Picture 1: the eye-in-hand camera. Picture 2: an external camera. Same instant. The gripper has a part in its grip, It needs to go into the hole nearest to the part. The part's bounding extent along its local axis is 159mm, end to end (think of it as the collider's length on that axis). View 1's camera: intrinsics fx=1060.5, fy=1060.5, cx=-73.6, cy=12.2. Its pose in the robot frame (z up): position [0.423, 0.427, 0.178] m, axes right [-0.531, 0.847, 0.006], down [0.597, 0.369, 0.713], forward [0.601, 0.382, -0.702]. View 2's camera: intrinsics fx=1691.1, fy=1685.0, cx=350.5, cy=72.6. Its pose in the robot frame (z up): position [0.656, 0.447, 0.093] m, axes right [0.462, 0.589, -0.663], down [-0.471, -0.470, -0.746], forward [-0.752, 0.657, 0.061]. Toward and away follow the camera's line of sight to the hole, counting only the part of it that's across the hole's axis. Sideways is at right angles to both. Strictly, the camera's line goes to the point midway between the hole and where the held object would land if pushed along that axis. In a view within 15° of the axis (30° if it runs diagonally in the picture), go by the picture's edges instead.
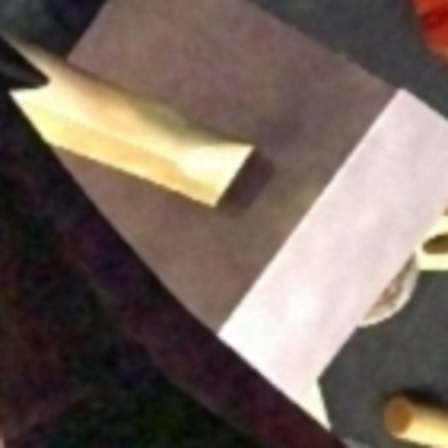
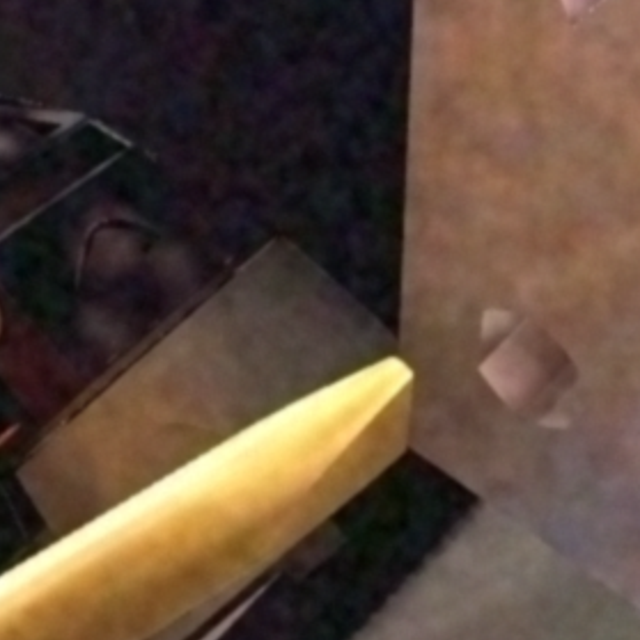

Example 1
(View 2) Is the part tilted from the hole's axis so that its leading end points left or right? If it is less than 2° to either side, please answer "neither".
right

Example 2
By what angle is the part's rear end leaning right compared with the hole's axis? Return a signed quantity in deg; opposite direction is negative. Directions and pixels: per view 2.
-12

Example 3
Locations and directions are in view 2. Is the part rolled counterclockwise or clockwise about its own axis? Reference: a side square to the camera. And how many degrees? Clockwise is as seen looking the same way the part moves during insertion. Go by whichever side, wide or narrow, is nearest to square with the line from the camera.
counterclockwise, 29°

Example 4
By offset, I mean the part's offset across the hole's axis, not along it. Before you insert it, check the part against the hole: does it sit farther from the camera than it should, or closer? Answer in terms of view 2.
Farther

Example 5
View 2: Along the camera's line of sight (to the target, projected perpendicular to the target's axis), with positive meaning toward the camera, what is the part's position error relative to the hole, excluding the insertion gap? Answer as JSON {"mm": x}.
{"mm": -4}

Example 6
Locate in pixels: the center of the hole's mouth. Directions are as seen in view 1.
(238, 179)

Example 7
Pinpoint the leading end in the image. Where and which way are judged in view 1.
(228, 172)

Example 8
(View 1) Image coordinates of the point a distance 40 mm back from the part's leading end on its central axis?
(73, 108)

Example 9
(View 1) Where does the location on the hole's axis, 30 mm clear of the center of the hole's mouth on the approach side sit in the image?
(120, 110)

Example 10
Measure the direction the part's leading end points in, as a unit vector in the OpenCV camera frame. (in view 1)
[0.72, 0.32, 0.62]

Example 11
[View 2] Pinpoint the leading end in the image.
(402, 402)

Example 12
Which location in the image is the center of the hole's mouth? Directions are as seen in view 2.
(527, 369)

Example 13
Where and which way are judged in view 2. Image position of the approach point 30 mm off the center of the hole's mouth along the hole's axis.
(332, 576)

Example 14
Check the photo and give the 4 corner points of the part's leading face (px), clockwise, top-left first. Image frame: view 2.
(395, 351), (418, 374), (410, 451), (388, 429)

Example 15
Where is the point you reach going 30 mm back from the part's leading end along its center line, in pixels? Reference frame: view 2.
(147, 561)

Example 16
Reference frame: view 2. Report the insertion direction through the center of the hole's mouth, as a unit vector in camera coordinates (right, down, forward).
[0.64, -0.53, 0.56]

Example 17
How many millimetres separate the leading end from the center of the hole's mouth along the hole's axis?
10 mm

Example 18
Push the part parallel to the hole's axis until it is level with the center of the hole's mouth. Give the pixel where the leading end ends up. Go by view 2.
(466, 337)

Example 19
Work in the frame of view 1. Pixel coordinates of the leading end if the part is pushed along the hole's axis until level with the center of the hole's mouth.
(268, 195)

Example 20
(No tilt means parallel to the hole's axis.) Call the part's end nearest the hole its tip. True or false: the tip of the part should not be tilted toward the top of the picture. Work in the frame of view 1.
True

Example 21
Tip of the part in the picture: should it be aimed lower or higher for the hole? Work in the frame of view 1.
lower
